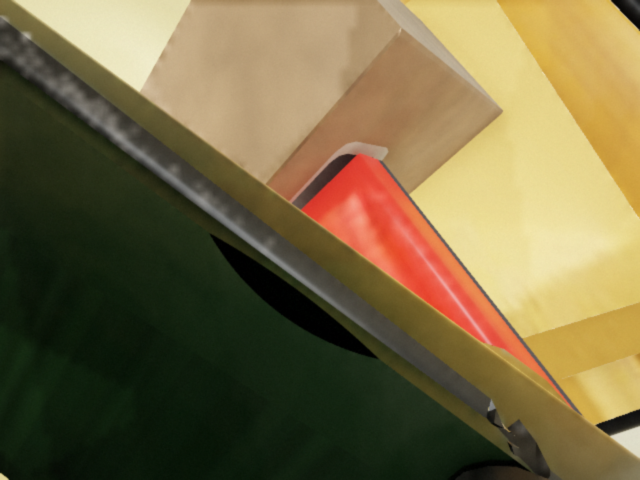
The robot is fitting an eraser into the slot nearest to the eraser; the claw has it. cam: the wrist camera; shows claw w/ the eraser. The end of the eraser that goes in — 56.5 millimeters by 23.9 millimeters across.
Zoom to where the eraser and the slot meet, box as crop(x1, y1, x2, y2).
crop(180, 50, 440, 310)
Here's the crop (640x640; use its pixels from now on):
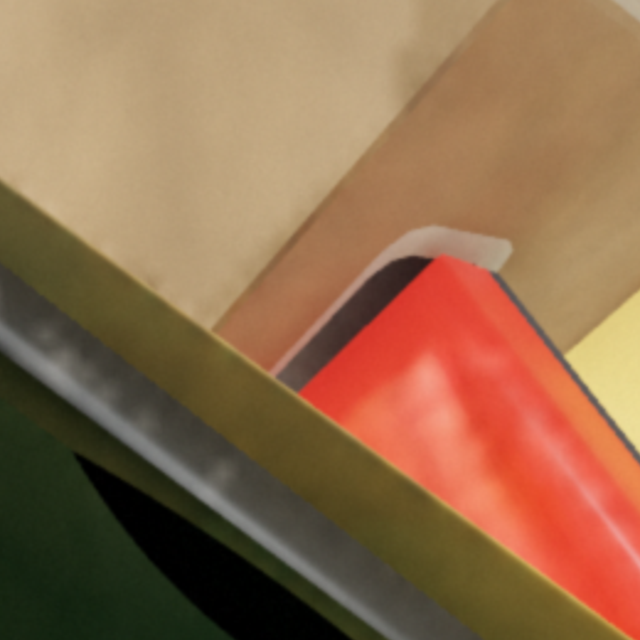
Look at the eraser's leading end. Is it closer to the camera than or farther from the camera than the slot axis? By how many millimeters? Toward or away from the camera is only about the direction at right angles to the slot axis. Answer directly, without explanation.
closer, 0.6 mm
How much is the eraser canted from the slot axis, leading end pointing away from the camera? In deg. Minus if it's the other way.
+4
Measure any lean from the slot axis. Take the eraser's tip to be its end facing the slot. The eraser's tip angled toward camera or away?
away
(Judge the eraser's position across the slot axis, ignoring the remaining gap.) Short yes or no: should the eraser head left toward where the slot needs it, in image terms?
Yes
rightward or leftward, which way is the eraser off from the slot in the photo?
rightward
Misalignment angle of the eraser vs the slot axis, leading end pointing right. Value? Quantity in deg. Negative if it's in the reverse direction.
+1
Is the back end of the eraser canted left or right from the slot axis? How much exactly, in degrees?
left, 1 deg
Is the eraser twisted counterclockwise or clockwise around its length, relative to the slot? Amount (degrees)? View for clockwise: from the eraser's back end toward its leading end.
clockwise, 3 deg
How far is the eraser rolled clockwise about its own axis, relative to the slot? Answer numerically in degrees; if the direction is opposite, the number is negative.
+3
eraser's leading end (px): [325, 400]
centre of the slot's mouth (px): [302, 406]
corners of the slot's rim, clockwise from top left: [392, 252], [493, 267], [239, 515], [120, 539]
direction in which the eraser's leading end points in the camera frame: [-0.52, -0.79, 0.34]
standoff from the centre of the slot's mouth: 1.4 mm
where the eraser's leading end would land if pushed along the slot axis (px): [320, 392]
